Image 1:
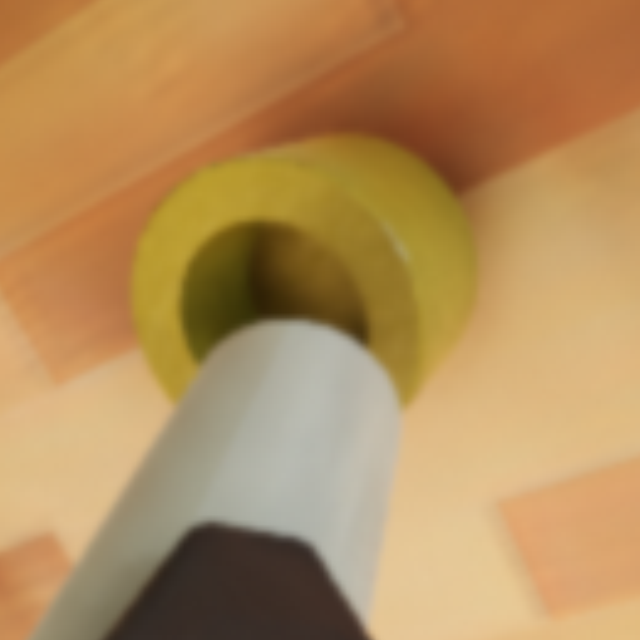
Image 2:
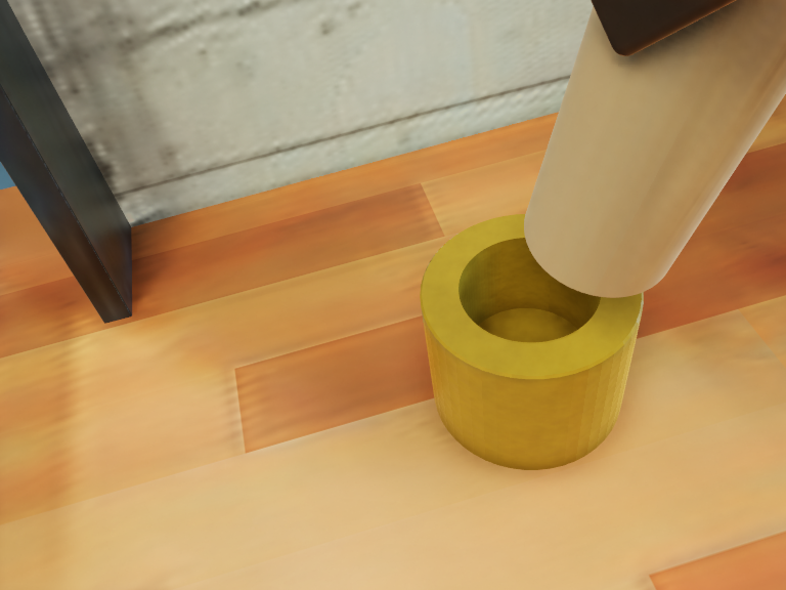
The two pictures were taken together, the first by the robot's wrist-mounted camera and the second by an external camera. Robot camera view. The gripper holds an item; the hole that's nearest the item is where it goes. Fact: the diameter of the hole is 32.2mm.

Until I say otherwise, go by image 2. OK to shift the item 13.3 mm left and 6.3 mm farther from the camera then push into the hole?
No. Swing the item's rear end 11° left and 6° farther from the camera, pivoting on its leading end. Then make that move, and guide it straight in.
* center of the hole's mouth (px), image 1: (271, 323)
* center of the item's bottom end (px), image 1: (297, 418)
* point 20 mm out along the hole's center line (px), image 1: (215, 358)
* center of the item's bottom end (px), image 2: (597, 235)
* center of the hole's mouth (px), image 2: (528, 286)
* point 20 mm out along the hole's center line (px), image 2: (530, 222)
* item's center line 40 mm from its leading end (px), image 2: (678, 67)
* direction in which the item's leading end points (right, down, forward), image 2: [-0.05, 0.55, 0.84]
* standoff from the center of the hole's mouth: 23.4 mm
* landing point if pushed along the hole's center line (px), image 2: (587, 312)
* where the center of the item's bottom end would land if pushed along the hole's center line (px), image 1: (351, 368)
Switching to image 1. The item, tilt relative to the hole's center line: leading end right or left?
left
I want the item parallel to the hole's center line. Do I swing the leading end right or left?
right
